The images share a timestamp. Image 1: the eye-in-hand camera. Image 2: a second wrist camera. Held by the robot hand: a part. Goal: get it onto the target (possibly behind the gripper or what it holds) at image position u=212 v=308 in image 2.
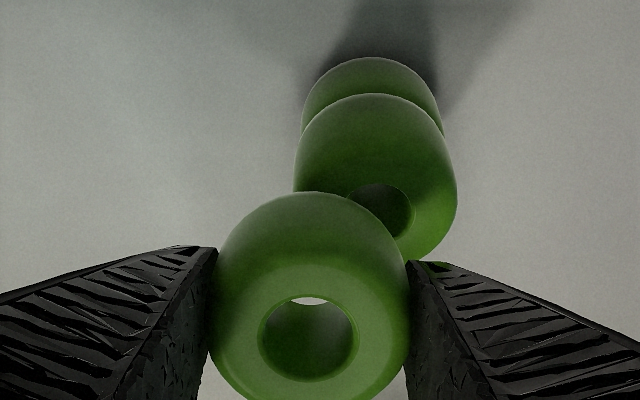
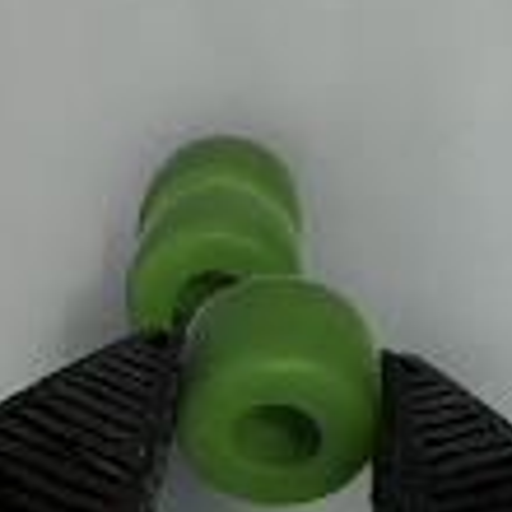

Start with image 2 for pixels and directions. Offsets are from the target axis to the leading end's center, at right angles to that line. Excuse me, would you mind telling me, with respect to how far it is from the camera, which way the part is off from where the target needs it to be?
Too near the camera

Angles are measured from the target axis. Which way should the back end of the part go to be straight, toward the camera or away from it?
Toward the camera, by 13°.

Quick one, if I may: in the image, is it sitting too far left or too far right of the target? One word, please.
right
